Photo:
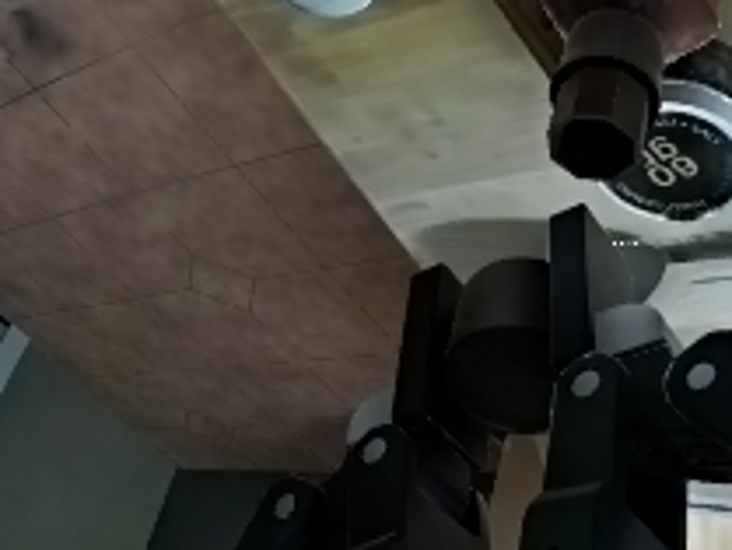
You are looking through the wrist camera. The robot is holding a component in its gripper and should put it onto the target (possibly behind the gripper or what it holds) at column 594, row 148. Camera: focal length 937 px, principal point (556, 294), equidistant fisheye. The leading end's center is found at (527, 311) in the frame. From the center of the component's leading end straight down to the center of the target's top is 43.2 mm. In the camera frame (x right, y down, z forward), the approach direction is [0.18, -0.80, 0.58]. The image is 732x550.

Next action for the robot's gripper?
Tilt the component's back end 4° left and 16° away from the camera, pivoting on its leading end. Shift the component 6 mm right and 3 mm towards the camera. Then slide it straight on.
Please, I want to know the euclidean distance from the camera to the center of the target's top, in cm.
20.4 cm
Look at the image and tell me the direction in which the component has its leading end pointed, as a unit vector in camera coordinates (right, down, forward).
[0.07, -0.63, 0.78]
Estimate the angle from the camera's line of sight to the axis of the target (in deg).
46°
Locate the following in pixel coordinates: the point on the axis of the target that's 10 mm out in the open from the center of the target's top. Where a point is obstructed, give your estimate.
(586, 181)
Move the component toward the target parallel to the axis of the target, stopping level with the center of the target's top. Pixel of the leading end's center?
(567, 152)
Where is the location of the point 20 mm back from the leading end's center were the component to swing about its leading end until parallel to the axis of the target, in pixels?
(504, 401)
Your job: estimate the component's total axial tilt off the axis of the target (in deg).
17°
